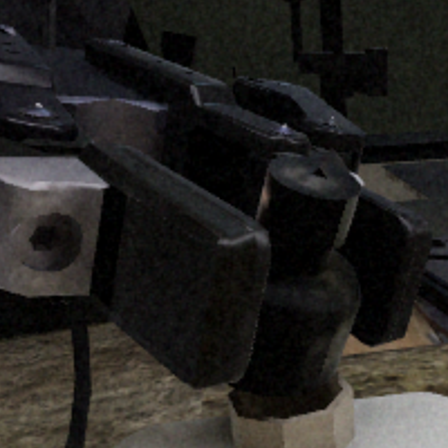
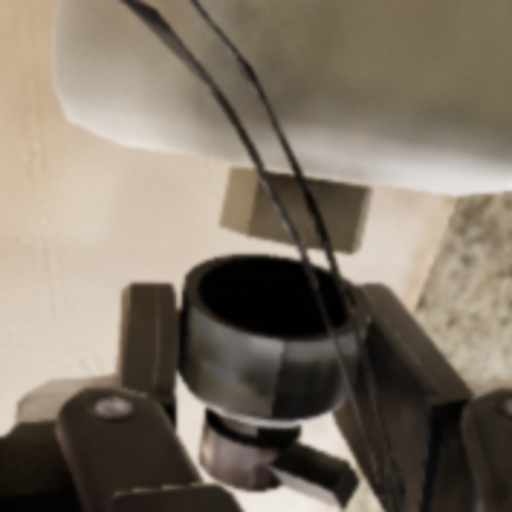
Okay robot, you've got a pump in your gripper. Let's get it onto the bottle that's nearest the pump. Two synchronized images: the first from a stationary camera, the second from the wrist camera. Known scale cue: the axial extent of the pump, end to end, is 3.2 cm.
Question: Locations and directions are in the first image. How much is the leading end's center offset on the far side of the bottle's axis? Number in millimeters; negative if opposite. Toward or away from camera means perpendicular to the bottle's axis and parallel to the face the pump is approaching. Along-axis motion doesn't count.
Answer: 2.3
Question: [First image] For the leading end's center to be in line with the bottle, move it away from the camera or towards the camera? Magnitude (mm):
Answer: 2.3 mm towards
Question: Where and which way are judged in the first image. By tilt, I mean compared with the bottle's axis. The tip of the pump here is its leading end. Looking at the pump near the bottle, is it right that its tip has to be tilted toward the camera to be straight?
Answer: Yes
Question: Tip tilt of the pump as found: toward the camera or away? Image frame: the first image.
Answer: As found, the tip is tilted 15° away from the camera.
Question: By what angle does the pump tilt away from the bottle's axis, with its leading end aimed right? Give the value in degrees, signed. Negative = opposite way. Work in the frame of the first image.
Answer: -17
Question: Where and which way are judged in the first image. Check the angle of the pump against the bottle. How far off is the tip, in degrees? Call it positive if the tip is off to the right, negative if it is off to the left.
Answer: -17°
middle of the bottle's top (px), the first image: (290, 391)
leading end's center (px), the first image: (267, 347)
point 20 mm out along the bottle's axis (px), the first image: (279, 273)
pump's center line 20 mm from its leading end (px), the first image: (298, 240)
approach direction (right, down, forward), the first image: [0.04, 0.94, 0.32]
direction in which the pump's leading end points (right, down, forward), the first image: [-0.30, 0.82, 0.48]
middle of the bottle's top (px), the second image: (289, 238)
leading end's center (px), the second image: (276, 291)
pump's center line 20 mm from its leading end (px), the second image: (255, 407)
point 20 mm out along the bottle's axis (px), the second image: (260, 377)
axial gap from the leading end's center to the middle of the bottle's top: 7.0 mm
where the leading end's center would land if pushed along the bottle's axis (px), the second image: (287, 240)
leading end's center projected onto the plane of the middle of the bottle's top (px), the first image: (271, 387)
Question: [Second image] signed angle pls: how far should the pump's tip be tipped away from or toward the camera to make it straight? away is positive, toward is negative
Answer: +23°
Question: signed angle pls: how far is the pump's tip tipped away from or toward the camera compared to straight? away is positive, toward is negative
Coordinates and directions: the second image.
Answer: -23°
